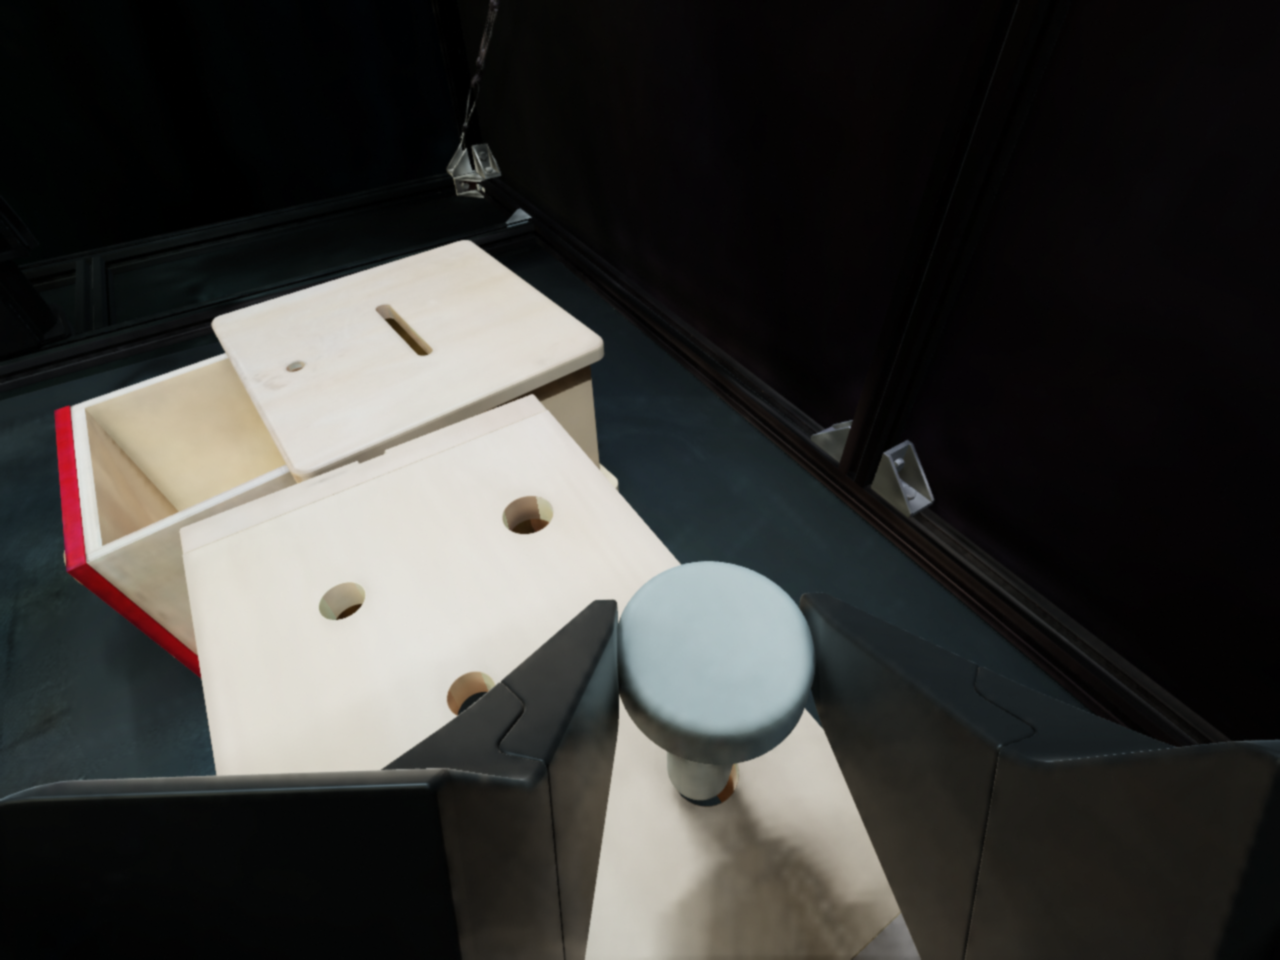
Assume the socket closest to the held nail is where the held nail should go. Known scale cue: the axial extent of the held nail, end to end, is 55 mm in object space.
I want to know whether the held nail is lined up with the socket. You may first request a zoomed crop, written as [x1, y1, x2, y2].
[570, 650, 790, 870]
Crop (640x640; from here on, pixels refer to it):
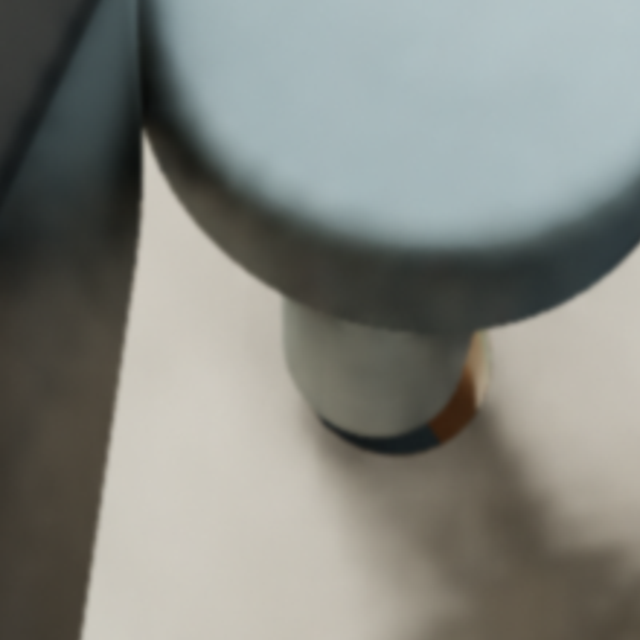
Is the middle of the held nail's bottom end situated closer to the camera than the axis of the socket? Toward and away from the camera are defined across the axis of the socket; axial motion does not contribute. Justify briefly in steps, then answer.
Lower end at (373, 341), socket at (391, 347)
Gap along the axis ≈ 5.3 mm
Pushed straight in, it lands at (369, 365)
Its miss has a component of 22.7 px closer to the camera
Scale that way ≈ 12.96 px/mm
Offset = 22.7 / 12.96 = 1.8 mm
Answer: yes
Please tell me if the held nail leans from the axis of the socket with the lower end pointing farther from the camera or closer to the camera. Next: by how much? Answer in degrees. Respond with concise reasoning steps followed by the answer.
Lower end at (373, 341)
50 mm back along its center line: (415, 8)
If it were straight, that would be at (420, 23)
The difference has a component of 13.7 px farther from the camera
At about 15.69 px/mm, that's 13.7 / 15.69 = 0.9 mm
Its tail end leans asin(0.9 / 50) = 1° that way, so its lower end points closer to the camera
Answer: closer, 1°
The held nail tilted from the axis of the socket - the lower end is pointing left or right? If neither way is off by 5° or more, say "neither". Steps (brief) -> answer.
Lower end at (373, 341)
50 mm back along its center line: (415, 8)
If it were straight, that would be at (420, 23)
The difference has a component of 7.0 px left
At about 17.61 px/mm, that's 7.0 / 17.61 = 0.4 mm
Its tail end leans asin(0.4 / 50) = 0° that way
Answer: neither
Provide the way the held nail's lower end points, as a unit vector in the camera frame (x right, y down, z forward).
[0.02, 0.71, 0.70]
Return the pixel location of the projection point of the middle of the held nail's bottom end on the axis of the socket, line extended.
(395, 323)
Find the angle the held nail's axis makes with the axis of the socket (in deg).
1°
